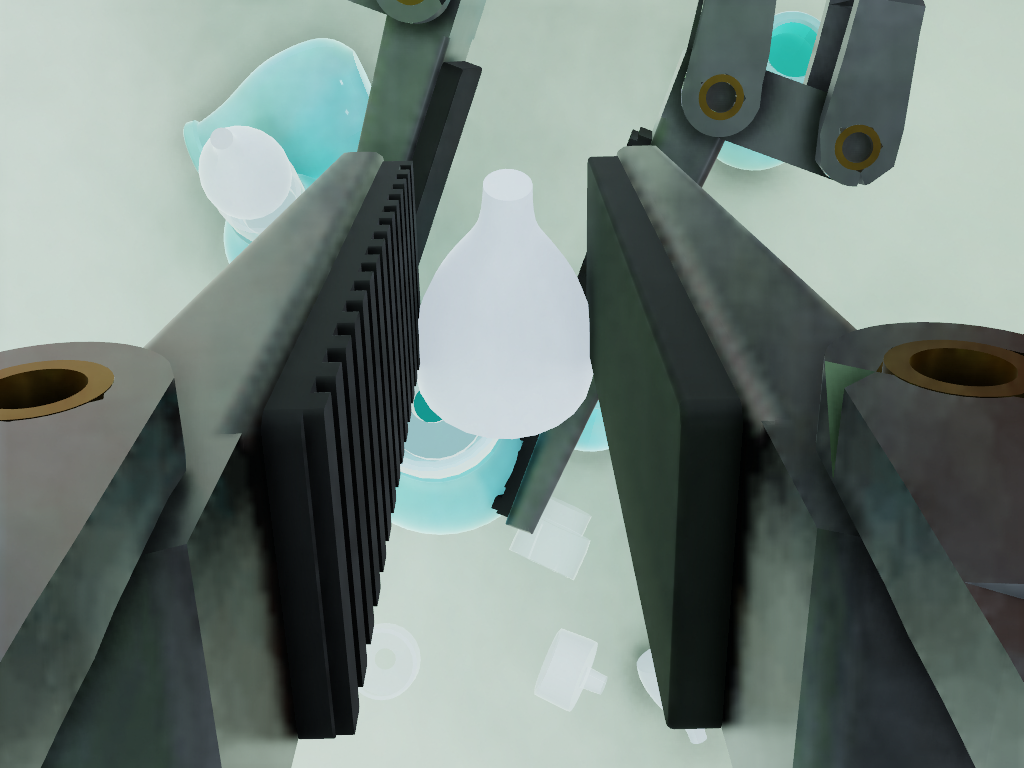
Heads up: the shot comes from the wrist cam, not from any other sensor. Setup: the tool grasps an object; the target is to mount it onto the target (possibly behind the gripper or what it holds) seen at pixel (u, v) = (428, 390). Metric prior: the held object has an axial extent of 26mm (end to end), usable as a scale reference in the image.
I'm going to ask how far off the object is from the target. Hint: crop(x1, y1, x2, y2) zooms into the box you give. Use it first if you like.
crop(210, 10, 790, 590)
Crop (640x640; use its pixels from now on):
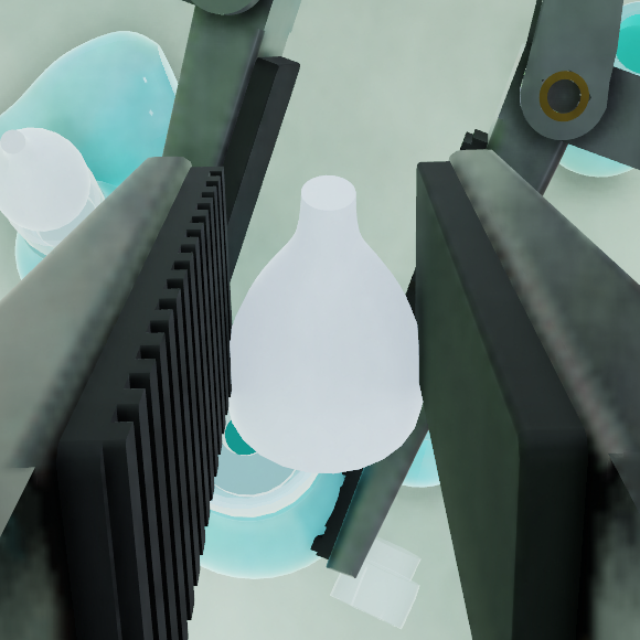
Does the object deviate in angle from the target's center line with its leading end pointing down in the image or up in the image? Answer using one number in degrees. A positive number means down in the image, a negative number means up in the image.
33.7
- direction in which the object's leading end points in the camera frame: [-0.02, 0.65, 0.76]
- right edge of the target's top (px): [330, 419]
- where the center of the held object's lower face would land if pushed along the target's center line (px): [322, 408]
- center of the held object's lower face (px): [324, 397]
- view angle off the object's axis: 41.2°
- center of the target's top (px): [240, 419]
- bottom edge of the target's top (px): [240, 509]
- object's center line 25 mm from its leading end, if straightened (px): [331, 356]
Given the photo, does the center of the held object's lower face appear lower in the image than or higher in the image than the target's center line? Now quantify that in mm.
higher, 1.2 mm
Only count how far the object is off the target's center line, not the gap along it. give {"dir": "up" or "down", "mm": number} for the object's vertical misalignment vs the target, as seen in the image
{"dir": "up", "mm": 1.2}
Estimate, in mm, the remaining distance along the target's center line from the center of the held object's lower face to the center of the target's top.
Unclear when looking along the axis: probably 7 to 21 mm. A side view would help.
